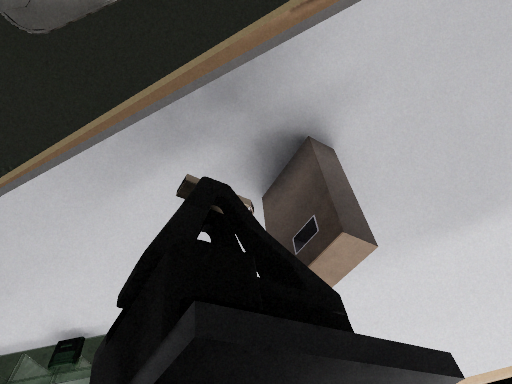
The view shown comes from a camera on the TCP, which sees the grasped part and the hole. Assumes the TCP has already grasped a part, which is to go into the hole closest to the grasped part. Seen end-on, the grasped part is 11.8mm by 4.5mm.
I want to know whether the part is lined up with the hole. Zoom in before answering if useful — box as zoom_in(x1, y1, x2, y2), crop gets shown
zoom_in(160, 130, 360, 330)
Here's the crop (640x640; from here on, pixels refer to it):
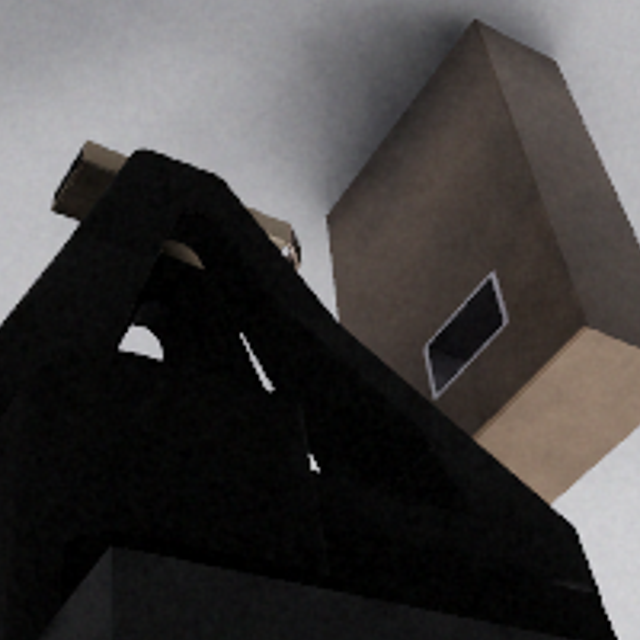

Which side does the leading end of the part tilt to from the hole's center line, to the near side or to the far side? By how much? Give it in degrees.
Far side, 1°

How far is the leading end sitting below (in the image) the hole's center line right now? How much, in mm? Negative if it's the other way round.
-0.4

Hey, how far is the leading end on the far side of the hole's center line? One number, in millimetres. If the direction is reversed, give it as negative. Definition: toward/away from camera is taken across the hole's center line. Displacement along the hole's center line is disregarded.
10.4

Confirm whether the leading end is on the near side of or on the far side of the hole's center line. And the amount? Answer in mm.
Far side, 10.4 mm
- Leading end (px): (293, 265)
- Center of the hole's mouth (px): (463, 335)
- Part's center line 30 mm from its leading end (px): (116, 194)
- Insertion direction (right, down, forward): [0.86, 0.36, 0.36]
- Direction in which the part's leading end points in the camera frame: [0.85, 0.37, 0.37]
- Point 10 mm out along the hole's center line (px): (410, 314)

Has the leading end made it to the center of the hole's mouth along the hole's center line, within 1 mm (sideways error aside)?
No
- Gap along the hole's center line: 26.7 mm
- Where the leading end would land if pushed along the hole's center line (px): (433, 321)
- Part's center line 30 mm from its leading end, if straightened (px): (115, 195)
